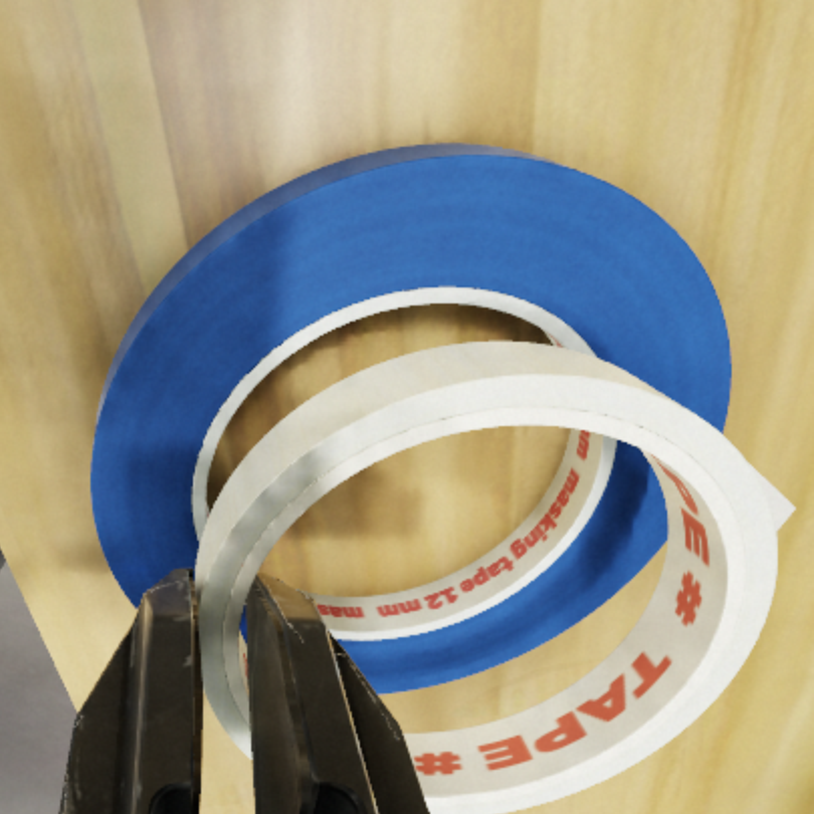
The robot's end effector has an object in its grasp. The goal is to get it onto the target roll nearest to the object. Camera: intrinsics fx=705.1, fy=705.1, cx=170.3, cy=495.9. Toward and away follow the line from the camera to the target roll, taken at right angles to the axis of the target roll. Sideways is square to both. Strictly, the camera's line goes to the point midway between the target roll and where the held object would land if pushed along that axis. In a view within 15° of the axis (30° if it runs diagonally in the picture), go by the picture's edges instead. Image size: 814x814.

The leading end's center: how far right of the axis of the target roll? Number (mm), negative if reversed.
0.9
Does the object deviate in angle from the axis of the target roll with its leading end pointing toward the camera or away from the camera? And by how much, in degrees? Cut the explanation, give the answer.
away, 6°
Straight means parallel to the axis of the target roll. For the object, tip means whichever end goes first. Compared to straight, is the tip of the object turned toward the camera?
No
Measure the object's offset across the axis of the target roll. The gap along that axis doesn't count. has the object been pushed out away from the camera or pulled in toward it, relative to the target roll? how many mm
pushed out away from the camera, 10.1 mm
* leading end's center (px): (451, 580)
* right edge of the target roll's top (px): (733, 334)
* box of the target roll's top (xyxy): [90, 156, 735, 698]
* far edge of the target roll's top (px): (494, 670)
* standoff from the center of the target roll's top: 15.8 mm
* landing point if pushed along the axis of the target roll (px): (423, 527)
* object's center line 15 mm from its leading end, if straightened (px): (484, 641)
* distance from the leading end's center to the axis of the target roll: 10.1 mm
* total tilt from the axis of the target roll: 6°
